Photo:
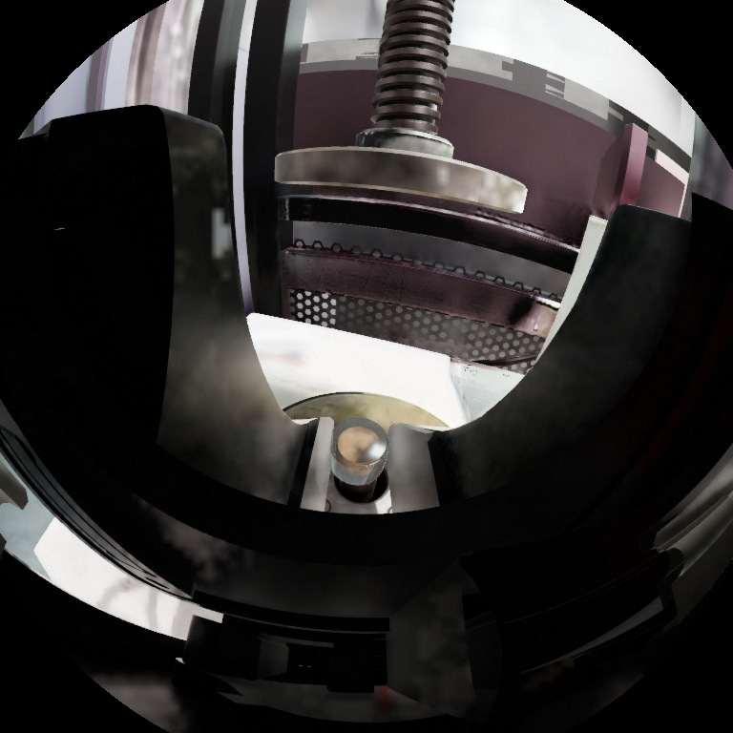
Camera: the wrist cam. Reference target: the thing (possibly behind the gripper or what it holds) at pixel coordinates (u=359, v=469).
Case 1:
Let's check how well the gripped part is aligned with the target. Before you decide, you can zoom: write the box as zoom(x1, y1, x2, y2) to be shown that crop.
zoom(300, 430, 410, 540)
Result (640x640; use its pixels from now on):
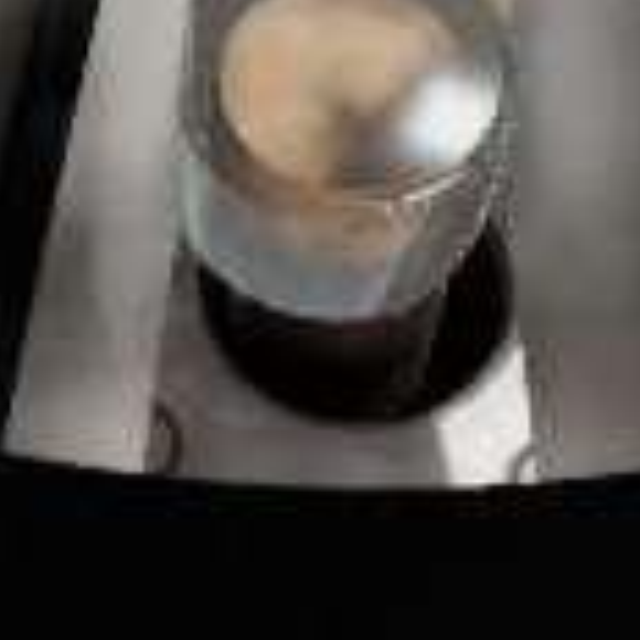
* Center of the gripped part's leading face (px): (329, 175)
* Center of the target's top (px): (345, 225)
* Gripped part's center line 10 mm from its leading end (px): (338, 110)
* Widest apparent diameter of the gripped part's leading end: 319 px
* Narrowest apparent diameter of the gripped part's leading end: 278 px
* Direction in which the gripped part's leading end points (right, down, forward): [-0.09, 0.73, 0.68]
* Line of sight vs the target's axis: 32°
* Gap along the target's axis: 10.4 mm
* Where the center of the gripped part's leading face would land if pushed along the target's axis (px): (322, 243)
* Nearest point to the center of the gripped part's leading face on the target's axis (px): (354, 155)

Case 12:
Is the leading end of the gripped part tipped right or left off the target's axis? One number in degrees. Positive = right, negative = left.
-1

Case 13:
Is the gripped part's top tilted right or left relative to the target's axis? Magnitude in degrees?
1° right

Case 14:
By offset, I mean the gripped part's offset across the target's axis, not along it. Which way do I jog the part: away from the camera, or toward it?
away

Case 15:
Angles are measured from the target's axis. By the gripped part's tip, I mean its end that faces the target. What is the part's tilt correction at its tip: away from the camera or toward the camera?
The tip needs 5° toward the camera.

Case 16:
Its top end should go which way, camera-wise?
Away from the camera.
